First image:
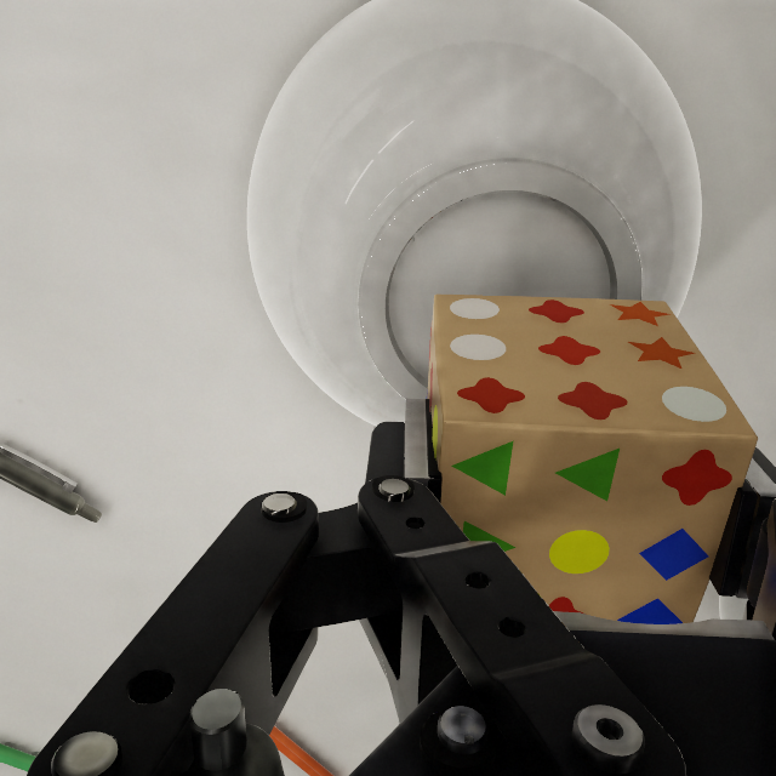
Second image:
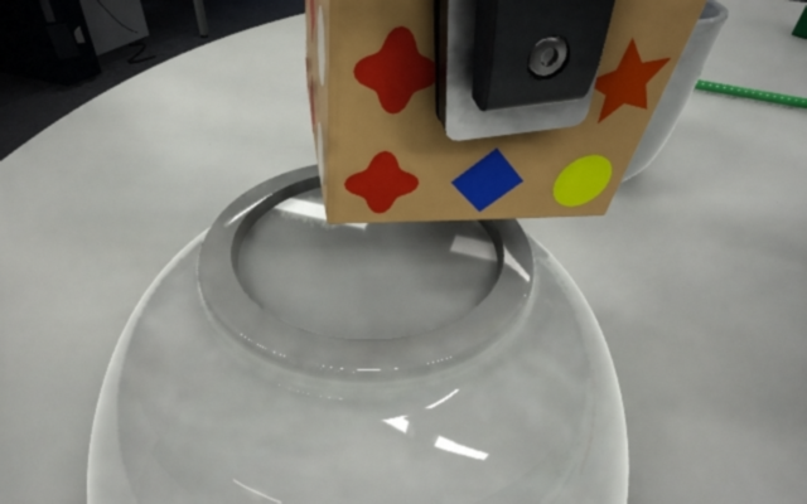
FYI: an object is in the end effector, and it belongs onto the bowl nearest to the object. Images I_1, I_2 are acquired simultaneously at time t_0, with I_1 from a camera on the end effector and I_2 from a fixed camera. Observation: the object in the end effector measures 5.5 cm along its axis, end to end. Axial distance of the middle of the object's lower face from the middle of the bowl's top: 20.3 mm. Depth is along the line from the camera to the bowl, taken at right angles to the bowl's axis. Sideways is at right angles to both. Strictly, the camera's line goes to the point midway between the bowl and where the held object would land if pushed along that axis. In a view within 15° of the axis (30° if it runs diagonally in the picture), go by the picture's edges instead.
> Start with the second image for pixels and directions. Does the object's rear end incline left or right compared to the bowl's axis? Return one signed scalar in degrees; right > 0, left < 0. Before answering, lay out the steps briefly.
Leading end at (438, 148)
10 mm back along its center line: (446, 106)
If it were straight, that would be at (442, 105)
The difference has a component of 3.9 px right
At about 4.82 px/mm, that's 3.9 / 4.82 = 0.8 mm
Its rear end leans asin(0.8 / 10) = 5° that way, so its leading end points left
Answer: +5
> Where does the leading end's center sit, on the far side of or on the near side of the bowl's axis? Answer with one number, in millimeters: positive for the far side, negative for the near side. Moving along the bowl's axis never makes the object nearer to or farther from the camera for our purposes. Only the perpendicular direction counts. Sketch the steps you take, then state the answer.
The second image: leading end at (438, 148), bowl at (370, 247)
The first image: leading end at (535, 394), bowl at (499, 303)
Let g be the gap along the axis, d the offset away from the second image's camera, and s the offset to the right in the second image
s ≈ 14.0 mm
In the second image it looks 21.9 mm out along the axis: 0.78 g + 0.62 d - 0.05 s = 21.9
In the first image it looks -0.7 mm across the axis (right is positive): 0.77 d - 0.64 s = -0.7
Solving: g = 20.4 mm, d = 10.7 mm
Answer: +10.7
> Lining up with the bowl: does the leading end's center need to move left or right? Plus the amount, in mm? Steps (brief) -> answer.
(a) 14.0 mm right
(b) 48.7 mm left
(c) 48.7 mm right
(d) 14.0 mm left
Leading end at (438, 148), bowl at (370, 247)
Gap along the axis ≈ 20.3 mm
Pushed straight on, it lands at (430, 223)
Its miss has a component of 59.2 px right
Scale that way ≈ 4.22 px/mm
Offset = 59.2 / 4.22 = 14.0 mm
Answer: d
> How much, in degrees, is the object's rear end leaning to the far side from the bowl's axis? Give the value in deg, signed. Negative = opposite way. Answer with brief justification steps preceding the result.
If it were straight, the object would be seen about 63° from end-on
It's seen about 62° from end-on
Its rear end leans 63 - 62 = 1° to the near side, so its leading end points to the far side
Answer: -1
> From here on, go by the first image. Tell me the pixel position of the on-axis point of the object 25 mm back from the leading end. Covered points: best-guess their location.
(550, 454)
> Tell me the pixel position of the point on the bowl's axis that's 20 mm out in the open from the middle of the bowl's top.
(512, 333)
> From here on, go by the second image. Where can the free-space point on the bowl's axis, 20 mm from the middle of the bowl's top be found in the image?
(370, 171)
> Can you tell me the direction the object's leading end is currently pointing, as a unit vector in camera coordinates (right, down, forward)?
[-0.12, 0.75, 0.65]
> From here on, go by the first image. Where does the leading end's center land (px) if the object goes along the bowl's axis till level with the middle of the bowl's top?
(520, 359)
